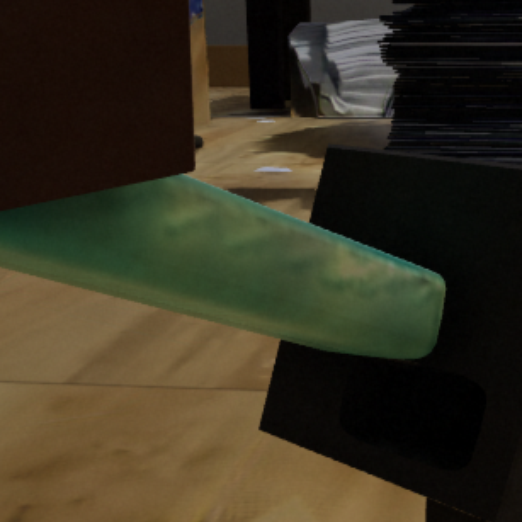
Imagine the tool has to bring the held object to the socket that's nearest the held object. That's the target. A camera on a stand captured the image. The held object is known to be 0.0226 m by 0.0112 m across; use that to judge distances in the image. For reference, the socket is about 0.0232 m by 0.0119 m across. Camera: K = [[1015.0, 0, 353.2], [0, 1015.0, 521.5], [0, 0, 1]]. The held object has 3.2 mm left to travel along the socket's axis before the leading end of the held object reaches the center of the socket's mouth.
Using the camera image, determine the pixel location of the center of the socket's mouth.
(408, 409)

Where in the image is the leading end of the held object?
(379, 313)

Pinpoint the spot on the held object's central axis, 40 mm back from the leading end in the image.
(114, 230)

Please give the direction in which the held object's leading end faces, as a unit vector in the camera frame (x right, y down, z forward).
[0.66, 0.05, 0.75]

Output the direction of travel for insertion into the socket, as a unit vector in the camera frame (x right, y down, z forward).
[0.67, 0.03, 0.74]

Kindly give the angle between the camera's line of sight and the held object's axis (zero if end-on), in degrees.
42 degrees

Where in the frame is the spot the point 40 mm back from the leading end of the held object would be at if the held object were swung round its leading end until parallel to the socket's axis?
(110, 238)

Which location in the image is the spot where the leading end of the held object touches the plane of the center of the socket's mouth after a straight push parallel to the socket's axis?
(395, 318)

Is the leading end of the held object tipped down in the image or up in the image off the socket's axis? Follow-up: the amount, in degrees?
down, 1 degree

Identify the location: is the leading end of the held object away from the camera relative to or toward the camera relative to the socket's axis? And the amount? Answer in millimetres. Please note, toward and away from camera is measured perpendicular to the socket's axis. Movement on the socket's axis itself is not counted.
away, 6 mm

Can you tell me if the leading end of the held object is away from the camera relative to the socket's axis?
yes

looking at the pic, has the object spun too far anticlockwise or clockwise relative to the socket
anticlockwise

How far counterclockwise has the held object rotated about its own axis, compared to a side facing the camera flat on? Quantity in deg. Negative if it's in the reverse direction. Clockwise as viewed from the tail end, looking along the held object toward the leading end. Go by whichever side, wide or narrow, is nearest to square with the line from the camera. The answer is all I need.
9

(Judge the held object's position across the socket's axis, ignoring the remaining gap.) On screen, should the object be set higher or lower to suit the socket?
lower

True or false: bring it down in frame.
True
